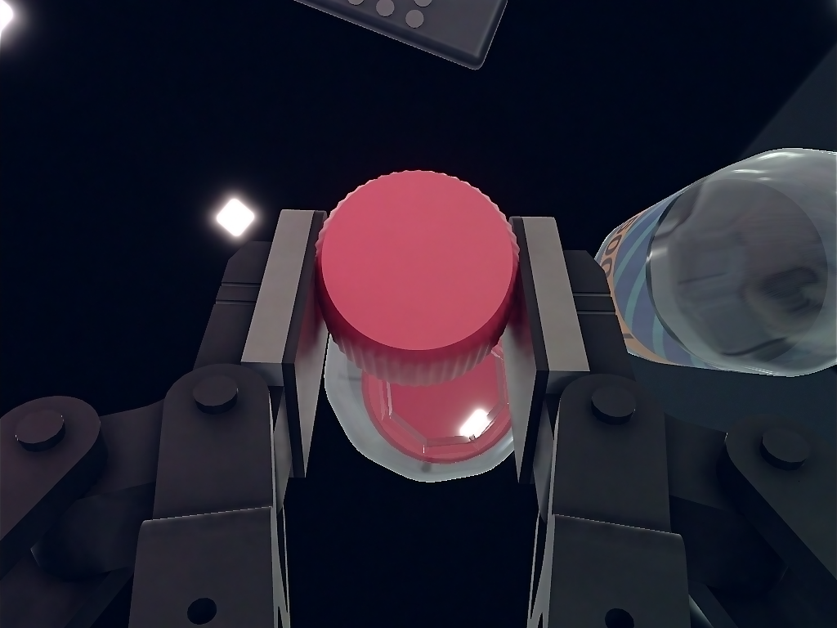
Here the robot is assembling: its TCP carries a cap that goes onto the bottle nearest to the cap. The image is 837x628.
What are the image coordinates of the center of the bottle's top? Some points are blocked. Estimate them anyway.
(445, 387)
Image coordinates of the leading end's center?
(416, 293)
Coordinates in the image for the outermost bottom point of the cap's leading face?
(416, 387)
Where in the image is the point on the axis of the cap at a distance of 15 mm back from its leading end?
(417, 260)
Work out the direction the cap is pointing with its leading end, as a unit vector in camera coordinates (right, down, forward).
[-0.01, 0.29, 0.96]
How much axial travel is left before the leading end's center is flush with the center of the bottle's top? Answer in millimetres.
Can't tell exactly when looking along the axis: about 5 to 21 mm. A look from the side would settle it.
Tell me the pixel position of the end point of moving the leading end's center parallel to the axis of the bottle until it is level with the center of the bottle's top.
(416, 297)
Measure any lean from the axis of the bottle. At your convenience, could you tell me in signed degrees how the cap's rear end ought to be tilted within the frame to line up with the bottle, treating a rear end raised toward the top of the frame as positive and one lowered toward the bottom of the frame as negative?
-16°
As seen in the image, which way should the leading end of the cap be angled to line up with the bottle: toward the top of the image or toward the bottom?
top
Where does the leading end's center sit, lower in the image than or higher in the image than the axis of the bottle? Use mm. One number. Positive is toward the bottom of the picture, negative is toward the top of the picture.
-16
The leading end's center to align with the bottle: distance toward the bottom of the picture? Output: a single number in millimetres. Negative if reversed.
16
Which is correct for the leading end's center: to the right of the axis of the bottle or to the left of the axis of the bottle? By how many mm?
Left, 5 mm
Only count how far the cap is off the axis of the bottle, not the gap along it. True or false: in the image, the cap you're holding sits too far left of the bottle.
True
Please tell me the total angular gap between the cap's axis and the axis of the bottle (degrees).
16°
